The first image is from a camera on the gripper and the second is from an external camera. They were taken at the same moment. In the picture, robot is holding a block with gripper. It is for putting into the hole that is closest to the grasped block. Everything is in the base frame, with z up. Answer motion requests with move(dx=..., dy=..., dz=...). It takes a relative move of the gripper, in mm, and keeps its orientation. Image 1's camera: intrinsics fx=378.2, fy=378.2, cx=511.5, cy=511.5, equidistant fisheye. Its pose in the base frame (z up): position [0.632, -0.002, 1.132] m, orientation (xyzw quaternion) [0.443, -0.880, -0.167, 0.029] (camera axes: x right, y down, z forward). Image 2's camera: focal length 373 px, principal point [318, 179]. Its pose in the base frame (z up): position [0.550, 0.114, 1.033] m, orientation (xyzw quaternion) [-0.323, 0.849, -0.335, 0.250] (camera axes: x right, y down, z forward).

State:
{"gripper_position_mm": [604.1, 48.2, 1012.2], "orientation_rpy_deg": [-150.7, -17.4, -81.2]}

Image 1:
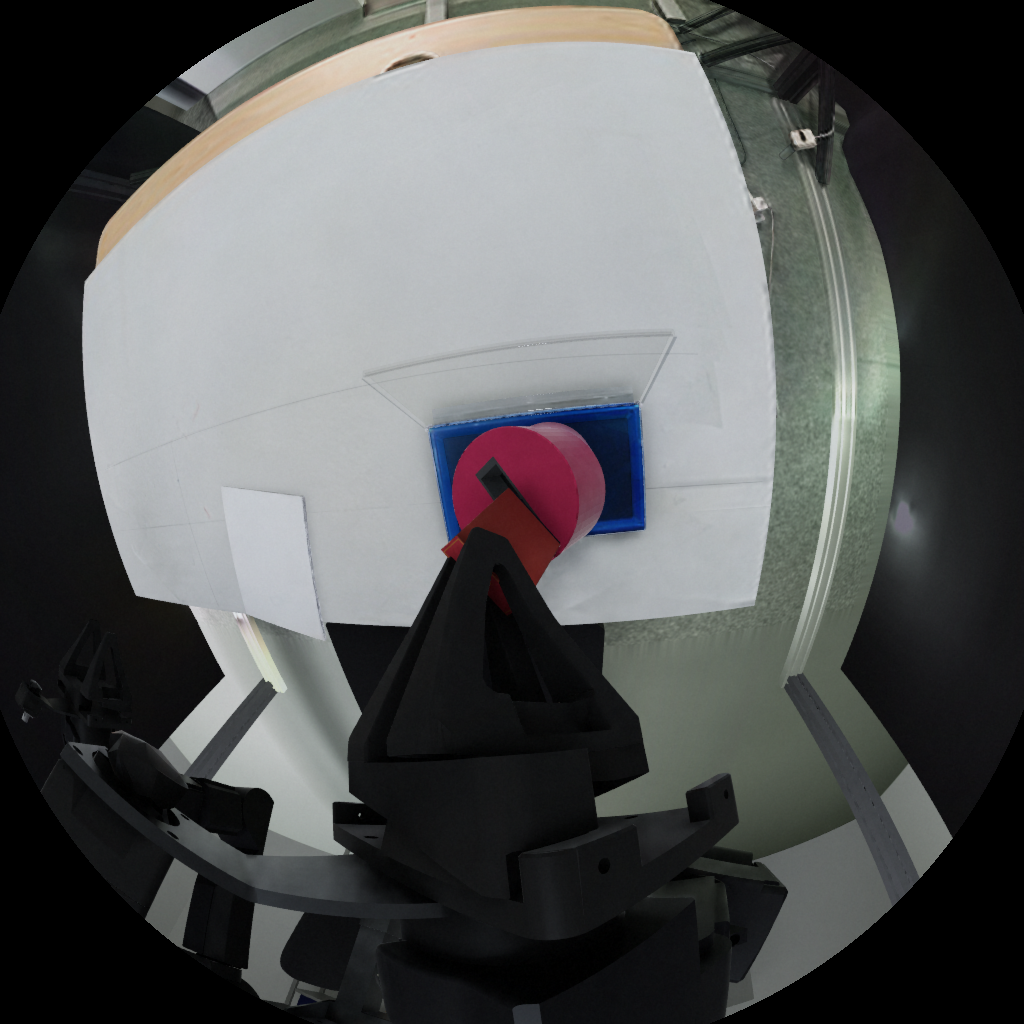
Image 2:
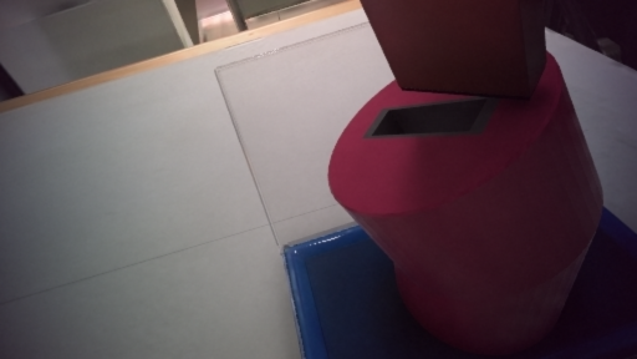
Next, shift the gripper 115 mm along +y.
move(dx=0.0, dy=115.0, dz=0.0)
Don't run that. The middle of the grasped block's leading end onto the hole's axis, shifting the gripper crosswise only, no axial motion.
move(dx=12.1, dy=5.8, dz=-6.1)
